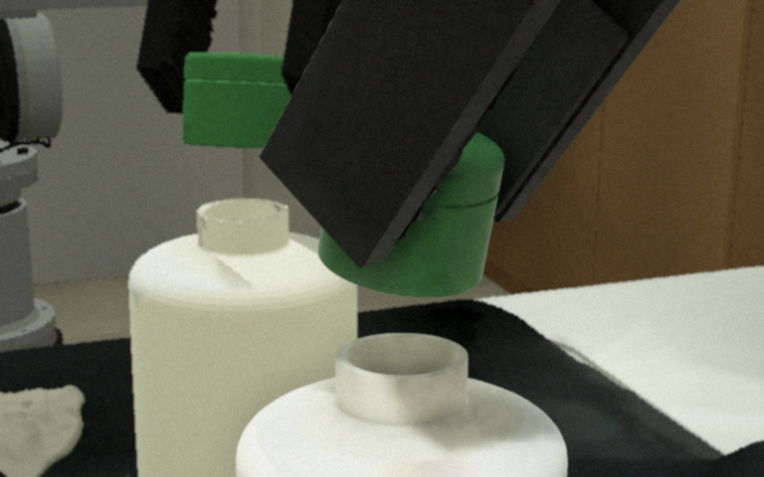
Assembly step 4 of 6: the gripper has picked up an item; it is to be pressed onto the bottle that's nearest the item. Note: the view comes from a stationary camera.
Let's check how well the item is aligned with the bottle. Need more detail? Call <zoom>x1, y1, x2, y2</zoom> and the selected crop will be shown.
<zoom>280, 220, 500, 440</zoom>
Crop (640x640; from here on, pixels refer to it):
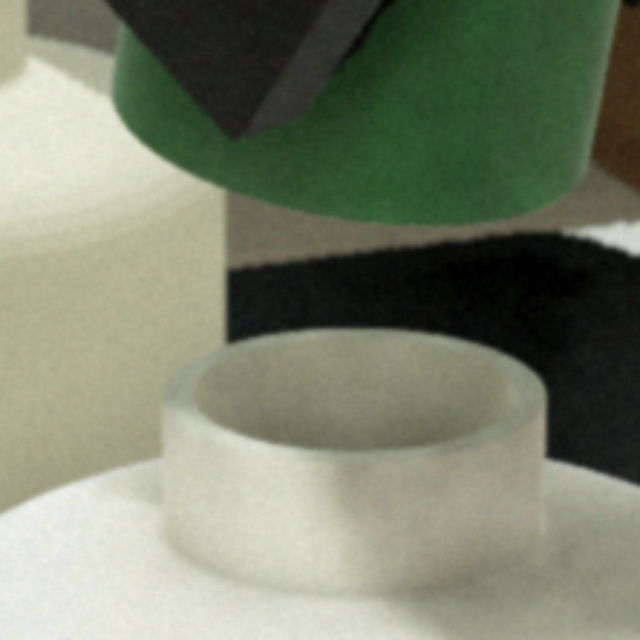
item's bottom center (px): (349, 126)
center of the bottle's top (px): (353, 390)
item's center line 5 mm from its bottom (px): (360, 56)
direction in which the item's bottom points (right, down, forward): [-0.15, 0.92, 0.36]
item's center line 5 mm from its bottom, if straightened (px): (349, 53)
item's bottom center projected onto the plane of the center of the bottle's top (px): (347, 391)
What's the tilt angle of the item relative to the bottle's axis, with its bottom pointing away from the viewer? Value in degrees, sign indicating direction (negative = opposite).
5.7
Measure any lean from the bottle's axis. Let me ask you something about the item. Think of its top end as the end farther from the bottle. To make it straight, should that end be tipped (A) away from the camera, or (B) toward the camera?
A
